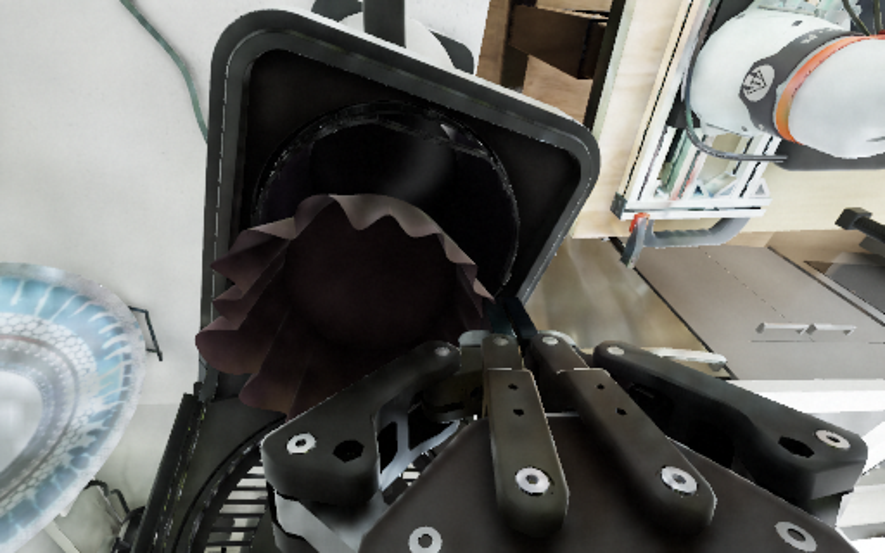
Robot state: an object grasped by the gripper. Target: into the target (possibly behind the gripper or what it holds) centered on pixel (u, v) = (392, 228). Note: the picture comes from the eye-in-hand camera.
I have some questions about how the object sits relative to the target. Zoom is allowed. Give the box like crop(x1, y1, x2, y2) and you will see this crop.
crop(130, 30, 590, 490)
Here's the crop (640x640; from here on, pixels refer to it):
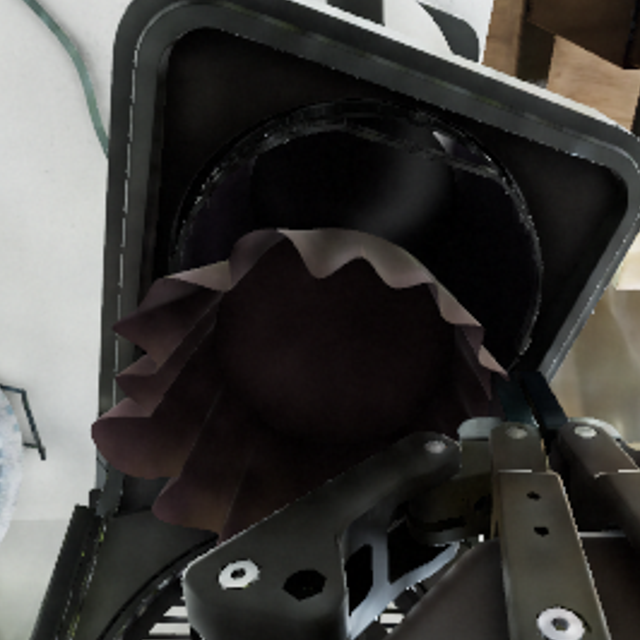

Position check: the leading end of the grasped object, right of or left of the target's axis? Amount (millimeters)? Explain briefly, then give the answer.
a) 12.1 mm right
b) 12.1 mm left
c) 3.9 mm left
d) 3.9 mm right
Leading end at (337, 345), target at (365, 276)
Gap along the axis ≈ 23.2 mm
Pushed straight in, it lands at (337, 312)
Its miss has a component of 29.8 px left
Scale that way ≈ 2.46 px/mm
Offset = 29.8 / 2.46 = 12.1 mm
So: b

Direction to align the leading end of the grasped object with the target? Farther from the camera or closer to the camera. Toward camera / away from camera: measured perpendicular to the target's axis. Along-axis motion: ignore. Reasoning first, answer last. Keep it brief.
Leading end at (337, 345), target at (365, 276)
Gap along the axis ≈ 23.2 mm
Pushed straight in, it lands at (337, 312)
Its miss has a component of 35.2 px farther from the camera
Scale that way ≈ 2.08 px/mm
Offset = 35.2 / 2.08 = 16.9 mm
So: Closer

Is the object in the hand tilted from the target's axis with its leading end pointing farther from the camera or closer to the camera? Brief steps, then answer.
Leading end at (337, 345)
50 mm back along its center line: (329, 412)
If it were straight, that would be at (338, 440)
The difference has a component of 25.1 px closer to the camera
At about 2.32 px/mm, that's 25.1 / 2.32 = 10.8 mm
Its tail end leans asin(10.8 / 50) = 12° that way, so its leading end points farther from the camera
So: Farther

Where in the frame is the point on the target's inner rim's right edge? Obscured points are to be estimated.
(528, 271)

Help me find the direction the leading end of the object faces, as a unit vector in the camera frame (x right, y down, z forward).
[-0.11, -0.41, 0.91]

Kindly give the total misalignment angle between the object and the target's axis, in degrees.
13 deg

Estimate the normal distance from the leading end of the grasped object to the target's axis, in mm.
20.8 mm
